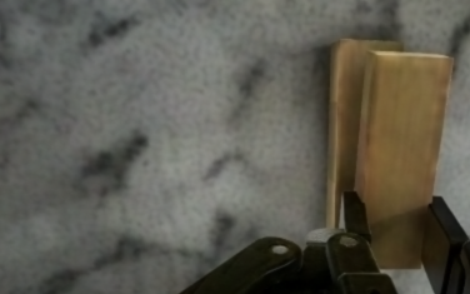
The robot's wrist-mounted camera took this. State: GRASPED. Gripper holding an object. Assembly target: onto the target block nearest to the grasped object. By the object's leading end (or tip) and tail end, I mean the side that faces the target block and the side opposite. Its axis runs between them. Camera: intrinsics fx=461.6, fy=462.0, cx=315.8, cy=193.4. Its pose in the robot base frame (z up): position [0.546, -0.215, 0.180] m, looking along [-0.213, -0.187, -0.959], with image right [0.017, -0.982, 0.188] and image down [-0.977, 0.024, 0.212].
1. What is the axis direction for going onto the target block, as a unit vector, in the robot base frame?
[0.00, 0.00, -1.00]

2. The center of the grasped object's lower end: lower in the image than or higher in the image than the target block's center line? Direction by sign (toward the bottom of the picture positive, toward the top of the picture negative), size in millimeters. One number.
2.2

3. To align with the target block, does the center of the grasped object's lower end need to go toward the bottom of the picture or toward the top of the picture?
up

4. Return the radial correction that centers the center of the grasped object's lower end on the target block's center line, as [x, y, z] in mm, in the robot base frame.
[4.5, 5.7, 0.0]

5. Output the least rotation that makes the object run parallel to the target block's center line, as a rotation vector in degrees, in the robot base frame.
[5, 9, 0]

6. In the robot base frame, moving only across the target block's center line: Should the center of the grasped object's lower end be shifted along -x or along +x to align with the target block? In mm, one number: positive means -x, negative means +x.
-4.5

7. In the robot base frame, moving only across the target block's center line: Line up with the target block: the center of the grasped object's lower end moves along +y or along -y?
+y

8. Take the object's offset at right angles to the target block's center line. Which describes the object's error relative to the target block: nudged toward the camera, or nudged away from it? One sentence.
It's nudged away from the camera.

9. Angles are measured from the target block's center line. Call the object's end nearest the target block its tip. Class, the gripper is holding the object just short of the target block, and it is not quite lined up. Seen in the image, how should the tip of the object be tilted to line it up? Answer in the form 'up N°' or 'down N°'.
down 10°

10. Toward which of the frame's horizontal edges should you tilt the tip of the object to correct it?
Toward the bottom edge

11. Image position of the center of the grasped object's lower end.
(390, 159)

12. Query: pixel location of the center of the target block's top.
(368, 144)

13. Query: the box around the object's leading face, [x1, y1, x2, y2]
[348, 50, 438, 250]

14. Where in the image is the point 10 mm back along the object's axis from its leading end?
(397, 168)

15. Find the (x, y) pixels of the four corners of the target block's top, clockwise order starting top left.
(338, 37), (406, 40), (395, 238), (333, 241)

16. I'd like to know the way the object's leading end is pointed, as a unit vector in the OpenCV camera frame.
[-0.10, -0.37, 0.92]

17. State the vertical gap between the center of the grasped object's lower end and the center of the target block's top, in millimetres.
8.2 mm

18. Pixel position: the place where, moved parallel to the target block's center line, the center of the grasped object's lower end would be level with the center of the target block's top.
(382, 156)

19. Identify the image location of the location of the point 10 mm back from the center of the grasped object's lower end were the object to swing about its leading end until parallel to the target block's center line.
(400, 163)

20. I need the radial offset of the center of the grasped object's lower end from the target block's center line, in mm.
7.2 mm
